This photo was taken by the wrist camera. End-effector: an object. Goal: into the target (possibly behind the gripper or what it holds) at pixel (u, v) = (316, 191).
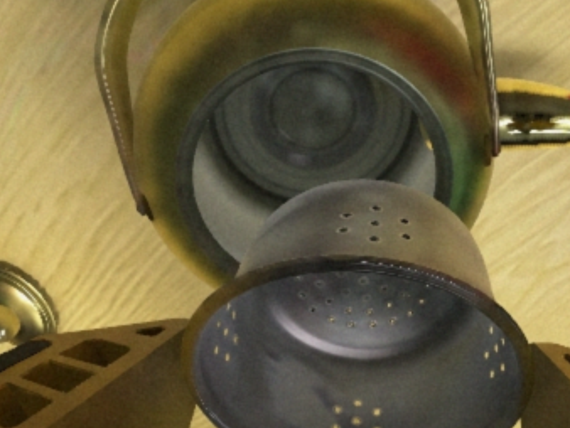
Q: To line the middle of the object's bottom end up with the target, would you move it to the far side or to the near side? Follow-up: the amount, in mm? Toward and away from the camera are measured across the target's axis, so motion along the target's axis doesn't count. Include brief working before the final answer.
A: Leading end at x=365, y=279, target at x=316, y=191
Gap along the axis ≈ 14.1 mm
Pushed straight in, it lands at x=359, y=251
Its miss has a component of 65.4 px to the far side
Scale that way ≈ 2.95 px/mm
Offset = 65.4 / 2.95 = 22.2 mm
Answer: Near side, 22.2 mm
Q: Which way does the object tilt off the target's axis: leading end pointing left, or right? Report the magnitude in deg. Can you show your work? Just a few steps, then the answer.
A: Leading end at x=365, y=279
30 mm back along its center line: x=359, y=360
If it were straight, that would be at x=380, y=360
The difference has a component of 20.9 px left
At about 4.44 px/mm, that's 20.9 / 4.44 = 4.7 mm
Its rear end leans asin(4.7 / 30) = 9° that way, so its leading end points right
Answer: Right, 9°
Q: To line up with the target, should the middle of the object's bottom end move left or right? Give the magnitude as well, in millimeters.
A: Left, 10.3 mm
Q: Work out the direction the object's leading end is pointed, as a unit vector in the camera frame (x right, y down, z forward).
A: [0.08, -0.49, 0.87]
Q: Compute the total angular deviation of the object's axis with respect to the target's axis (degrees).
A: 9°
